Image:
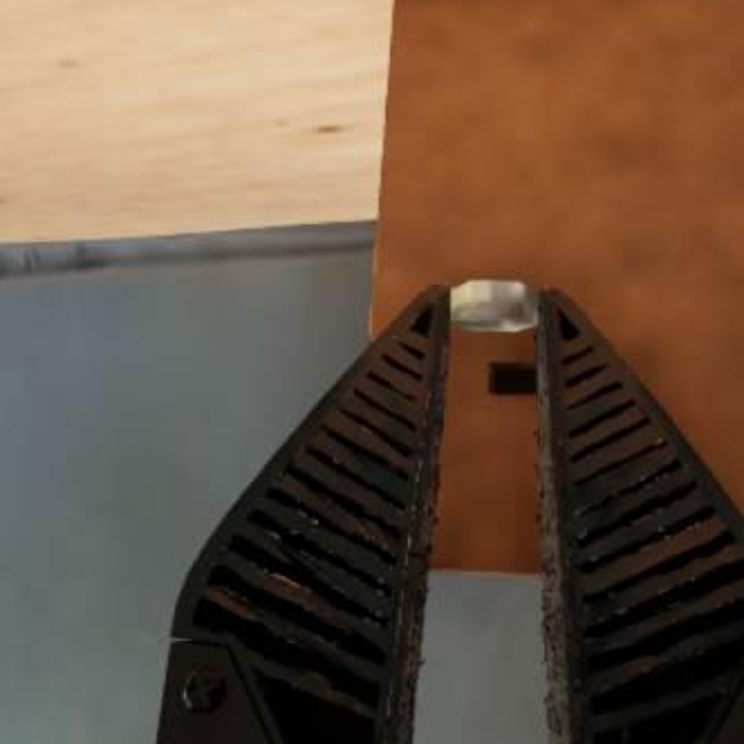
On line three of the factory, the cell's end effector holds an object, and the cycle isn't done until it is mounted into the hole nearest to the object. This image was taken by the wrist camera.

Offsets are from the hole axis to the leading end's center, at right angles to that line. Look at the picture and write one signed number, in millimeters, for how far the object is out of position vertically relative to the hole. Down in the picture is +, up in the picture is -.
-3.6 mm

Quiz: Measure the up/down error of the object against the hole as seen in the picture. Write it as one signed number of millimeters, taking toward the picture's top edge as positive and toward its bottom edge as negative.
+3.6 mm

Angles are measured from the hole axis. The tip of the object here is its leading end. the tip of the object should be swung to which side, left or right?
right

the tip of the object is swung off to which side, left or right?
left
